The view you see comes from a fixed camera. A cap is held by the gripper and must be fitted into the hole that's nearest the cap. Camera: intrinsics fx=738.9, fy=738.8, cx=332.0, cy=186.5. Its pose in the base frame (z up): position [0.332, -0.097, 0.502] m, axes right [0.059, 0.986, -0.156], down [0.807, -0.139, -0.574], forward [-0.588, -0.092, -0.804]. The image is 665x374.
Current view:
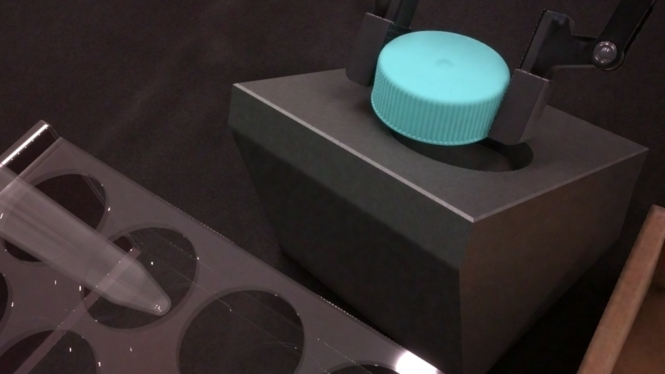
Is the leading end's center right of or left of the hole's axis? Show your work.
Leading end at (436, 104), hole at (459, 137)
Gap along the axis ≈ 7.0 mm
Pushed straight in, it lands at (430, 128)
Its miss has a component of 30.3 px left
Scale that way ≈ 3.73 px/mm
Offset = 30.3 / 3.73 = 8.1 mm
So: left
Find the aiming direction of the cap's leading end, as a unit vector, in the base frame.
[0.20, -0.23, -0.95]
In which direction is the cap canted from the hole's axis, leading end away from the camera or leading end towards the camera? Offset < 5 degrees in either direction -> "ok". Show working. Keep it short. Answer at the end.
Leading end at (436, 104)
10 mm back along its center line: (442, 72)
If it were straight, that would be at (445, 68)
The difference has a component of 3.0 px towards the camera
At about 1.08 px/mm, that's 3.0 / 1.08 = 2.8 mm
Its tail end leans asin(2.8 / 10) = 16° that way, so its leading end points away from the camera
So: away
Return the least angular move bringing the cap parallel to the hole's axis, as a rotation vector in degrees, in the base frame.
[-7, -15, 2]
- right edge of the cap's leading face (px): (501, 118)
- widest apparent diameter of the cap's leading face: 132 px
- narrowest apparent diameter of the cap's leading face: 76 px
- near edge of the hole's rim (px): (453, 165)
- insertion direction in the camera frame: [-0.17, 0.88, 0.45]
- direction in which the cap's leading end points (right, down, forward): [-0.07, 0.74, 0.67]
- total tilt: 16 degrees
